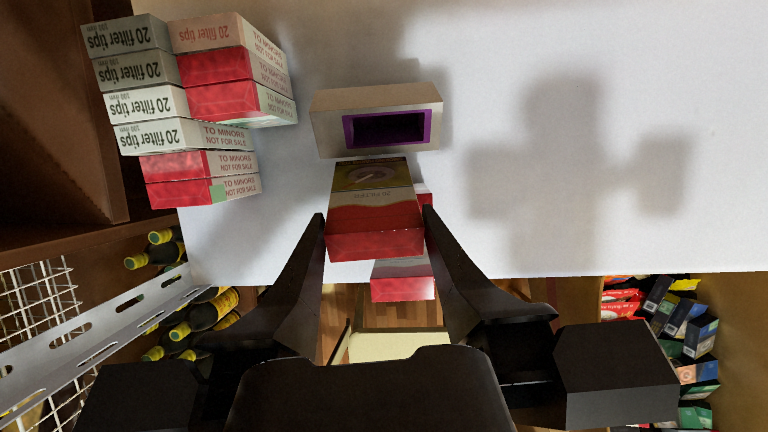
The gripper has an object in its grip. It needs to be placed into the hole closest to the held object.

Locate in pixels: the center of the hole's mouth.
[387, 129]
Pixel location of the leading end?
[371, 171]
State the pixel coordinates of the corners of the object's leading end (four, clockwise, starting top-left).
[335, 161], [405, 155], [406, 180], [339, 185]
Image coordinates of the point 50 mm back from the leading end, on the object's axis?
[373, 207]
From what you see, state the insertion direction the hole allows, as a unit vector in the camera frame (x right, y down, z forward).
[-0.06, -0.68, 0.73]
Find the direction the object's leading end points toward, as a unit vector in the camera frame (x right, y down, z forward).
[-0.06, -0.61, 0.79]
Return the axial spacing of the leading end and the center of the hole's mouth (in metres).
0.0105 m
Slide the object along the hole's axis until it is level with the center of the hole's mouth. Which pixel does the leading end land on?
[371, 164]
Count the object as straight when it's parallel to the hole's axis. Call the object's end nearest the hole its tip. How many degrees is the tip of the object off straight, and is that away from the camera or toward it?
5°, away from the camera
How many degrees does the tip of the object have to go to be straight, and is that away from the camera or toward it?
5°, toward the camera
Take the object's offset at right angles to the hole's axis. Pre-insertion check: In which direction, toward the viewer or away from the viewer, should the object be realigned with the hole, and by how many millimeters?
Toward the viewer, 29.2 mm
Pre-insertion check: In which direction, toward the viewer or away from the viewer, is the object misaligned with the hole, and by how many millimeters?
Away from the viewer, 29.2 mm
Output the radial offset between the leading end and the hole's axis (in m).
0.0330 m
